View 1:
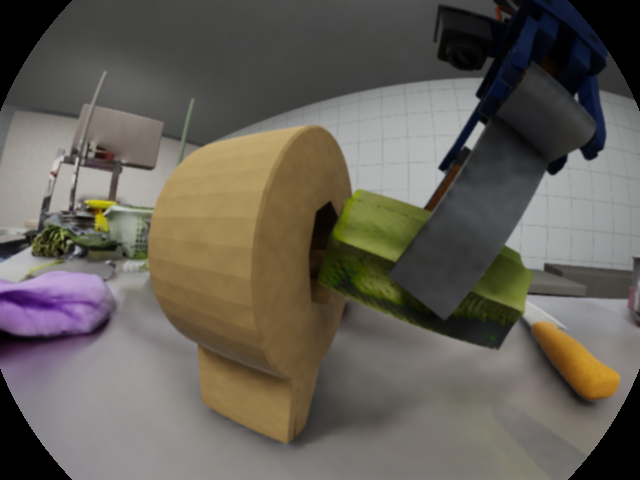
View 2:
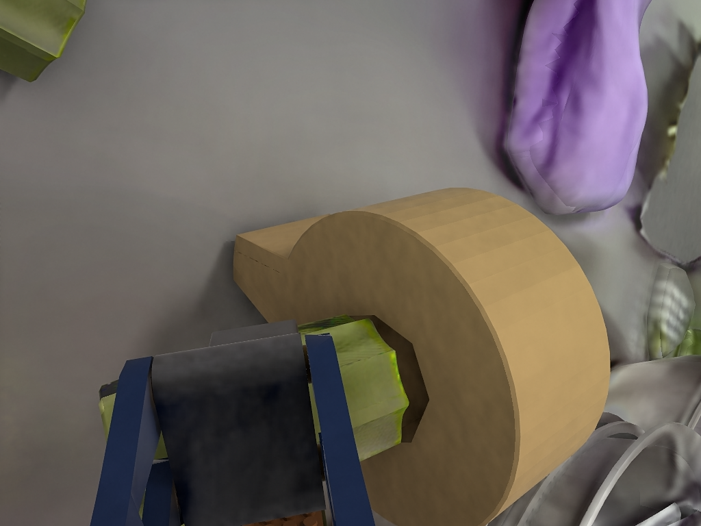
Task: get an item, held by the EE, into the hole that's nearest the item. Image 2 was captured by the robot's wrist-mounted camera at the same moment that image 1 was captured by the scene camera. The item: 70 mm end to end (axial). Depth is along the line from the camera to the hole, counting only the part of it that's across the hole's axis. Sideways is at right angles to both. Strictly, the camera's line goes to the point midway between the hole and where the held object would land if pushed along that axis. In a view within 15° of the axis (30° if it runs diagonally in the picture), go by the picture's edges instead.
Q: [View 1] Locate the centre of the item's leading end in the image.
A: (338, 238)
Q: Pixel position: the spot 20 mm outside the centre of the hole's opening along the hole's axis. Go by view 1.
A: (377, 259)
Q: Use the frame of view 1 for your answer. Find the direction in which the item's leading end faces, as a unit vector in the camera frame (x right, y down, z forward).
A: [-0.90, -0.35, 0.25]
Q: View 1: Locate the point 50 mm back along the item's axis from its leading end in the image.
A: (462, 286)
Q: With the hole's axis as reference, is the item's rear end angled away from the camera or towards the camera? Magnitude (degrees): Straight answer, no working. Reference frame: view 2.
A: away, 16°
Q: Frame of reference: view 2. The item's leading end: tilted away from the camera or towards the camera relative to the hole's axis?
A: towards
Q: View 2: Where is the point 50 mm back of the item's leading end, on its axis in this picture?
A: (199, 434)
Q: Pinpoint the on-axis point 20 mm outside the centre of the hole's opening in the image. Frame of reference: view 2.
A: (321, 401)
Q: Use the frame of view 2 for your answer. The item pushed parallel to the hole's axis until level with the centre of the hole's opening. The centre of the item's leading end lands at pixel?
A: (390, 368)
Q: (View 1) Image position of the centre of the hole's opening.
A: (327, 255)
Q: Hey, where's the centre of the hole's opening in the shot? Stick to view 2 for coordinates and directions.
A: (374, 376)
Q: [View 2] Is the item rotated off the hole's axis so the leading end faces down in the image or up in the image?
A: down
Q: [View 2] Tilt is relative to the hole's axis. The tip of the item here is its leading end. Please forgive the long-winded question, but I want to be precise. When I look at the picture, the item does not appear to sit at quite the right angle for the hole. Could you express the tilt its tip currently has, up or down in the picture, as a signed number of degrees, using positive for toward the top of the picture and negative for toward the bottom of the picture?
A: -6°
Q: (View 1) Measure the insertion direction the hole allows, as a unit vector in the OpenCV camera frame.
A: [-0.94, -0.07, 0.34]
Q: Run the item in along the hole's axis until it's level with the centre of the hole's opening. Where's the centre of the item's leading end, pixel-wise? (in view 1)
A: (324, 237)
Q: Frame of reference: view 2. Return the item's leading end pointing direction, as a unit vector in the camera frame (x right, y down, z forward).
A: [0.90, -0.23, 0.37]
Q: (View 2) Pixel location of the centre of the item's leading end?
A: (376, 374)
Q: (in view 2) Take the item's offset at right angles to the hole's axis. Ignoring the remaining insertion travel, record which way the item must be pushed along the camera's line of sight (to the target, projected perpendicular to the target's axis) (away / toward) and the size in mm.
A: Away, 8.8 mm
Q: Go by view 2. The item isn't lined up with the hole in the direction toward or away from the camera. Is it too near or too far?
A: Too near
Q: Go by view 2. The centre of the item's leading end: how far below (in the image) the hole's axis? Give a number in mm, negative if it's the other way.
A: -0.3
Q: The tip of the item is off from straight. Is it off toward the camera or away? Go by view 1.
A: toward
